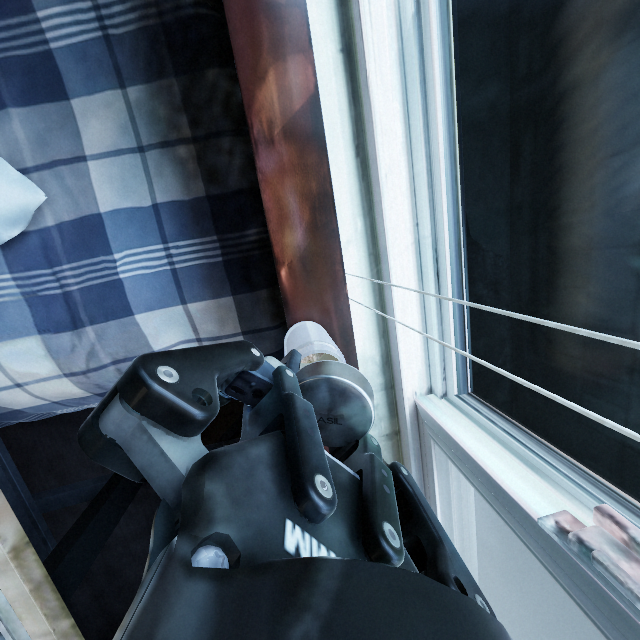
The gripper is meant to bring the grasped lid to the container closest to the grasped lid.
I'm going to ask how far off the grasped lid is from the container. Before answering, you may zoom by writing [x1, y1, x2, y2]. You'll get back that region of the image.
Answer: [250, 300, 410, 460]
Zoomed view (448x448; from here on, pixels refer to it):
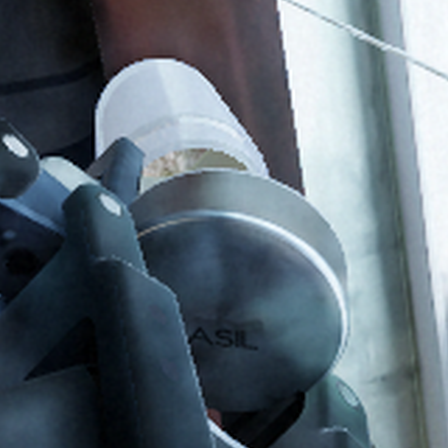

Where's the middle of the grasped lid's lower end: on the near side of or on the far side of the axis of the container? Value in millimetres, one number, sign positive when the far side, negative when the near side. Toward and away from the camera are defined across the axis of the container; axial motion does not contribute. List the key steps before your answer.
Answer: Leading end at [226, 268], container at [193, 219]
Gap along the axis ≈ 31.9 mm
Pushed straight on, it lands at [201, 202]
Its miss has a component of 12.9 px to the near side
Scale that way ≈ 4.07 px/mm
Offset = 12.9 / 4.07 = 3.2 mm
Answer: -3.2

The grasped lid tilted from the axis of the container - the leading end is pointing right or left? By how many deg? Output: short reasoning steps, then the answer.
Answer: Leading end at [226, 268]
10 mm back along its center line: [220, 306]
If it were straight, that would be at [237, 295]
The difference has a component of 19.3 px left
At about 5.78 px/mm, that's 19.3 / 5.78 = 3.3 mm
Its tail end leans asin(3.3 / 10) = 19° that way, so its leading end points right
Answer: 19 deg right

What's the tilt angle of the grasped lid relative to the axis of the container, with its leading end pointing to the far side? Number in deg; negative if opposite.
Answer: -8

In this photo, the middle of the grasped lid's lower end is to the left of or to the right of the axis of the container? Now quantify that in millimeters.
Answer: 3.1 mm right

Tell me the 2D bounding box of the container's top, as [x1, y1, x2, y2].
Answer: [110, 139, 273, 296]

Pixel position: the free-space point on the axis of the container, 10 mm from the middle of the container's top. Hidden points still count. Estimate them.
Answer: [199, 238]

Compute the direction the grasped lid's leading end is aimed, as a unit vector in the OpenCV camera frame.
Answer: [0.14, -0.41, 0.90]

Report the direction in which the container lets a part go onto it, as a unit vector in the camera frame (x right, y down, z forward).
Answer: [-0.14, -0.19, 0.97]
